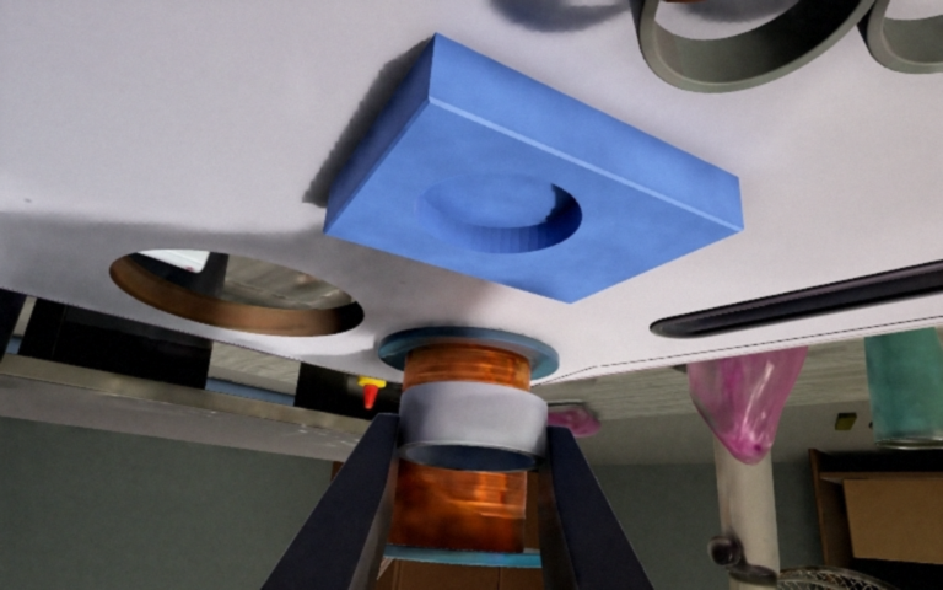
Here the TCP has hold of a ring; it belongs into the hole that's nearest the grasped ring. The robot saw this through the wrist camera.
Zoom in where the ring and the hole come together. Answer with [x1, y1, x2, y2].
[310, 70, 830, 590]
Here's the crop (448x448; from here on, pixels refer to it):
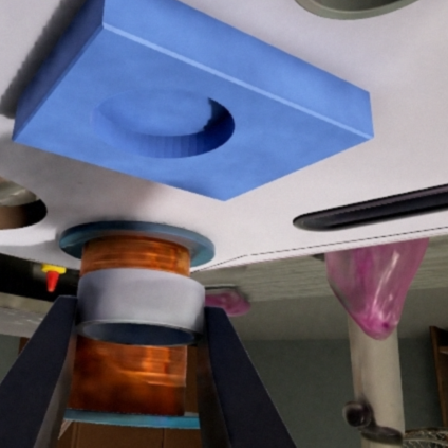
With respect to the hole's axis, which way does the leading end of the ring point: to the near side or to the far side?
far side
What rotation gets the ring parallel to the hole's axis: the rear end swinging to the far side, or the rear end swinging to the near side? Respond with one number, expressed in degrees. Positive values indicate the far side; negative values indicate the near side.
4.9
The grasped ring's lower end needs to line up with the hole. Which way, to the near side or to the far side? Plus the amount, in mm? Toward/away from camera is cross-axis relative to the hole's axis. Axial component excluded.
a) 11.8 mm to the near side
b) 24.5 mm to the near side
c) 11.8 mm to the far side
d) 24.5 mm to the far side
a
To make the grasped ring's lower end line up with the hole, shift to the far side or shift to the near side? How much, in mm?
near side, 11.8 mm
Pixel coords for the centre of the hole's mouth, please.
(161, 127)
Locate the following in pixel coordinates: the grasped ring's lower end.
(141, 287)
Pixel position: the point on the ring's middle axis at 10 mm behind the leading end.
(138, 334)
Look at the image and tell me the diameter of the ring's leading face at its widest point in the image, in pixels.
126 px
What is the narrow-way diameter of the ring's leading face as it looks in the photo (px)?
35 px
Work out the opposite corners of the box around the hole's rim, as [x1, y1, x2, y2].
[89, 87, 234, 158]
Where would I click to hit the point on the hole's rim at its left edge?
(90, 123)
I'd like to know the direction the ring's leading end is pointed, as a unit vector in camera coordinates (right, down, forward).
[0.07, -0.90, 0.44]
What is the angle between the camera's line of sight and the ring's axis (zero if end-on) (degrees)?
74.5°
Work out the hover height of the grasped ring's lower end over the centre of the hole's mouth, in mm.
32.7 mm
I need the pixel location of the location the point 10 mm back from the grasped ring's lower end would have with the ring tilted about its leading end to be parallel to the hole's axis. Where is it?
(138, 334)
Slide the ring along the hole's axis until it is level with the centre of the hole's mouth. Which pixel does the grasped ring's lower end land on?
(150, 150)
